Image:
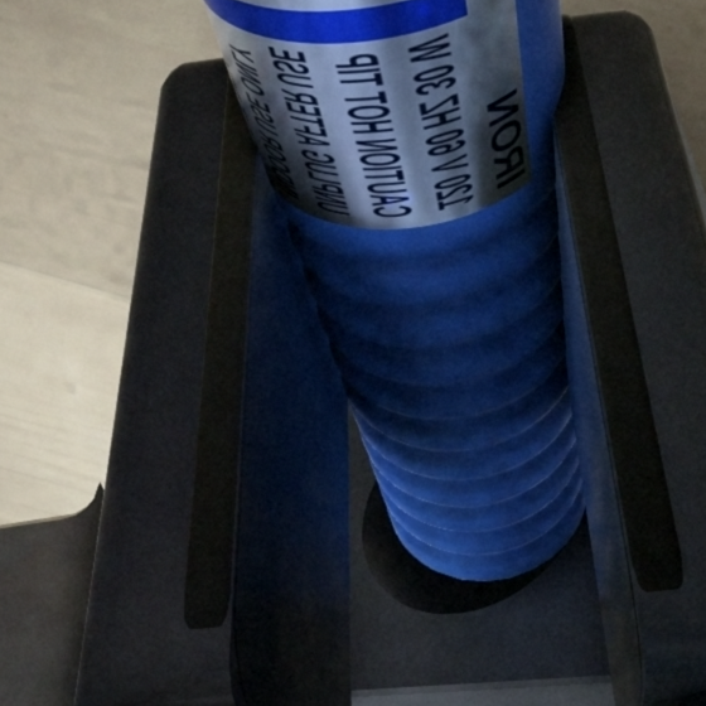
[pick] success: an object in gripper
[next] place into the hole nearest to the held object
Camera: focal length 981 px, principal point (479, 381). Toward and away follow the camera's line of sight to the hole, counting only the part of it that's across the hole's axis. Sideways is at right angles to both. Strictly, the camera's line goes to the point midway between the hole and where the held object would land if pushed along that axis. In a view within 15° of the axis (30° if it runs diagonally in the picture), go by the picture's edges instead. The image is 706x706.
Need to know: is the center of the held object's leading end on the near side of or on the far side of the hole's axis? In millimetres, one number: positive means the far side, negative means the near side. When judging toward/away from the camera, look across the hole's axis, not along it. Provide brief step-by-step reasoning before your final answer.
Leading end at (487, 494), hole at (470, 498)
Gap along the axis ≈ 3.1 mm
Pushed straight in, it lands at (502, 512)
Its miss has a component of 30.9 px to the near side
Scale that way ≈ 8.91 px/mm
Offset = 30.9 / 8.91 = 3.5 mm
So: -3.5
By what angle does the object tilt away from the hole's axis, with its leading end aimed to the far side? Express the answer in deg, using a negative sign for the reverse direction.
10
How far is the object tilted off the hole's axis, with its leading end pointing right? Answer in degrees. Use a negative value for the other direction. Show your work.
Leading end at (487, 494)
30 mm back along its center line: (433, 225)
If it were straight, that would be at (295, 252)
The difference has a component of 121.4 px right
At about 16.26 px/mm, that's 121.4 / 16.26 = 7.5 mm
Its tail end leans asin(7.5 / 30) = 14° that way, so its leading end points left
So: -14
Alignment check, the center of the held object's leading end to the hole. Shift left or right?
left
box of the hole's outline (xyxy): [362, 397, 587, 613]
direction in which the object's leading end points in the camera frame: [0.12, 0.63, 0.77]
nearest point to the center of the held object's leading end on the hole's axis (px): (455, 480)
